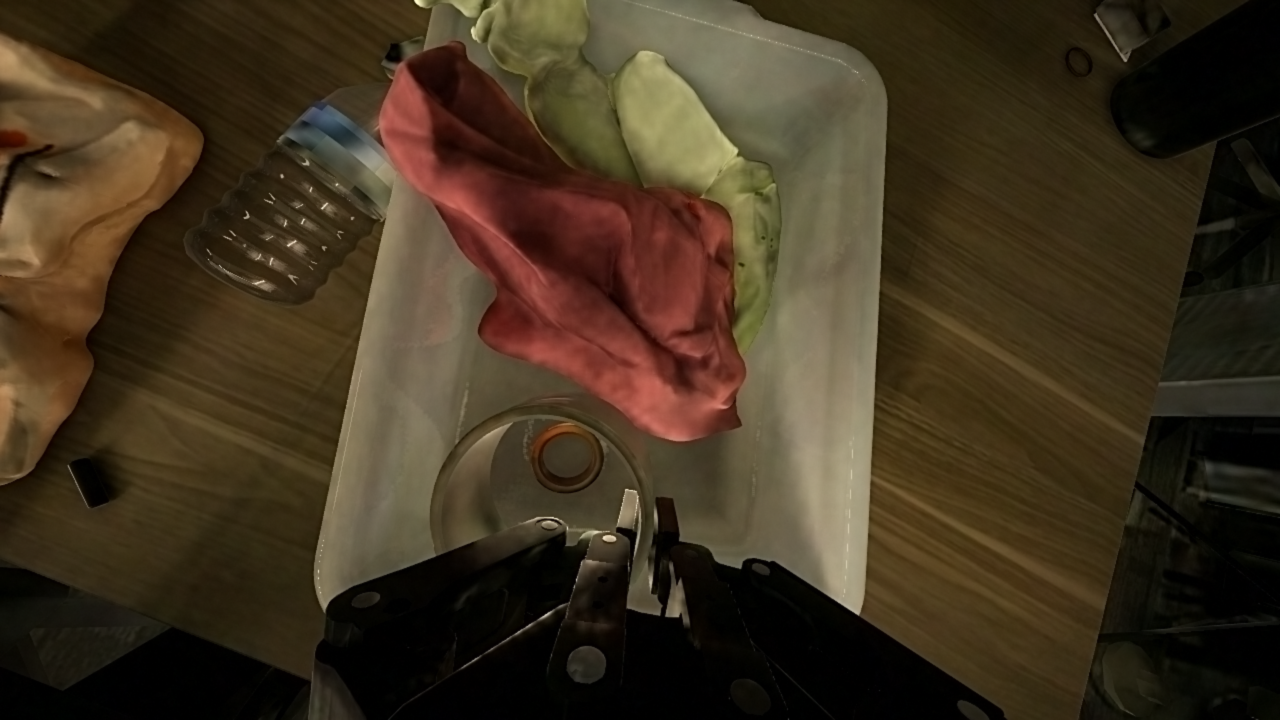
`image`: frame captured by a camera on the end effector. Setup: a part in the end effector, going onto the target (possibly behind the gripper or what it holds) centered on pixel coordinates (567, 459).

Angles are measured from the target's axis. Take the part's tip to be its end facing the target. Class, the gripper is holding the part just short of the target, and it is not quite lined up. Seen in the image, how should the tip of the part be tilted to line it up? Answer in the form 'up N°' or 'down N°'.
down 9°
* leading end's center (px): [566, 479]
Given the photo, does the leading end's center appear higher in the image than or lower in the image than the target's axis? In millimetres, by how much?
lower, 0.2 mm
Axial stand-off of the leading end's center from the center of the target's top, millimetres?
Unclear from nearly end-on: probably 62 to 90 mm. A side view would help.
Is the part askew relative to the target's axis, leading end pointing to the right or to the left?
right
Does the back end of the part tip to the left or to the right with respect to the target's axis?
left
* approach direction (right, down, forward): [-0.17, 0.11, 0.98]
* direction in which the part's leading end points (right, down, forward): [0.02, -0.04, 1.00]
